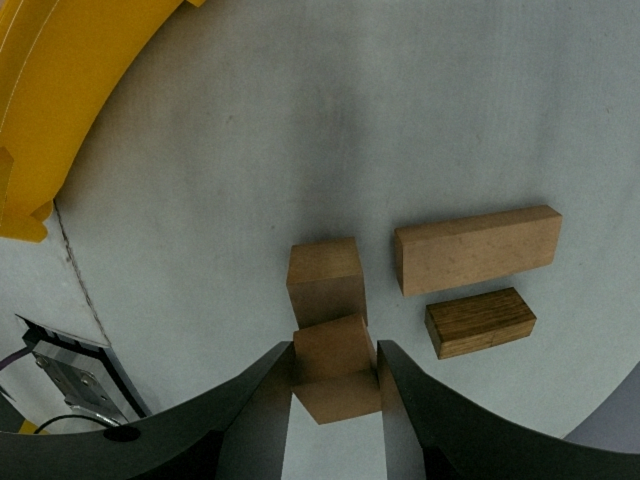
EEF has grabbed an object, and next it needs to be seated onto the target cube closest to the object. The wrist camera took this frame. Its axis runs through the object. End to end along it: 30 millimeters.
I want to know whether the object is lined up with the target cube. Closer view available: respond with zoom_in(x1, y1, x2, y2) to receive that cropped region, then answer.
zoom_in(190, 200, 440, 450)
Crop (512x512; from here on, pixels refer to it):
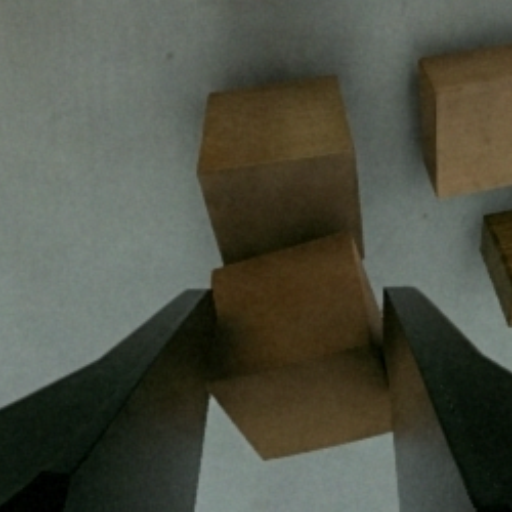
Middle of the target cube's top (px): (285, 221)
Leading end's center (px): (301, 297)
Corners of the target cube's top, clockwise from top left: (193, 171), (356, 149), (366, 262), (226, 279)
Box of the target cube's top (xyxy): [193, 149, 366, 279]
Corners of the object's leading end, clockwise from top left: (210, 267), (349, 227), (384, 320), (261, 353)
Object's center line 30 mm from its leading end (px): (311, 410)
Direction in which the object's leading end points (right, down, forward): [-0.02, -0.41, 0.91]
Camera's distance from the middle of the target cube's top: 12.0 cm
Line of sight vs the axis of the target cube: 42°
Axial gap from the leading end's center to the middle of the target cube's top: 3.0 mm
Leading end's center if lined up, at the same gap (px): (286, 231)
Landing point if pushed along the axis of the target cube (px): (300, 286)
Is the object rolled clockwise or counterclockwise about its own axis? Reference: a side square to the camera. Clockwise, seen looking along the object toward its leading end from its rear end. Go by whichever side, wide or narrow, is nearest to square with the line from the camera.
Counterclockwise
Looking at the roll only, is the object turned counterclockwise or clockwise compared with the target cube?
Counterclockwise
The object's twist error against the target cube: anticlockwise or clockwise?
The twist error is anticlockwise.
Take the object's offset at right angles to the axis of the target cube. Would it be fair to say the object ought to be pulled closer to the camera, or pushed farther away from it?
pulled
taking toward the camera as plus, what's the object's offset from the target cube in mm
-19.8 mm
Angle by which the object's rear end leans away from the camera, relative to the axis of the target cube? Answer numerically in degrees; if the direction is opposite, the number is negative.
-4
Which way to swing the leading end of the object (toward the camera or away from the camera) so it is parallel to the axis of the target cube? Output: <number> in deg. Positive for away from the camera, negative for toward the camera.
-4
